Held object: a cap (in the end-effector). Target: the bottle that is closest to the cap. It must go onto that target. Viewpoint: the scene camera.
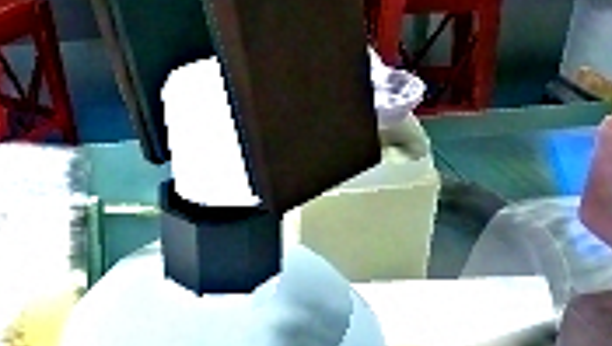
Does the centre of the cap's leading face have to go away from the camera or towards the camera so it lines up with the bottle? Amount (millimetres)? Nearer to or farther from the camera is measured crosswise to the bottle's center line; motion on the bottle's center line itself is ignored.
away, 4.1 mm
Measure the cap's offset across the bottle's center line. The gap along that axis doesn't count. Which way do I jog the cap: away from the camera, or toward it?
away
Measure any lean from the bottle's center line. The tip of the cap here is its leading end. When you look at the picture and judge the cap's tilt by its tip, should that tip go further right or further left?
The tip should go further left.
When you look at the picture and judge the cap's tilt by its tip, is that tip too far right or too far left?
The tip is too far right.
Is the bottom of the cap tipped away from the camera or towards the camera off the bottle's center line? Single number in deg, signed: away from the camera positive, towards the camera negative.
-10
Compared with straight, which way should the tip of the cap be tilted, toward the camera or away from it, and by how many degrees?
Away from the camera, 10°
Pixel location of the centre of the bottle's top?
(220, 193)
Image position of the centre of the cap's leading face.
(256, 175)
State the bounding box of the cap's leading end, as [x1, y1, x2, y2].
[176, 150, 339, 205]
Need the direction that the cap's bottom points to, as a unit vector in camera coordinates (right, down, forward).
[0.16, 0.92, 0.36]
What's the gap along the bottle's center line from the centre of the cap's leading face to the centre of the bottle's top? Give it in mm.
5.7 mm
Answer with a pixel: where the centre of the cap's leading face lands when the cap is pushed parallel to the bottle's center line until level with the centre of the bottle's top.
(256, 204)
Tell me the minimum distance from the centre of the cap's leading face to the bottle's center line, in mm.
7.6 mm
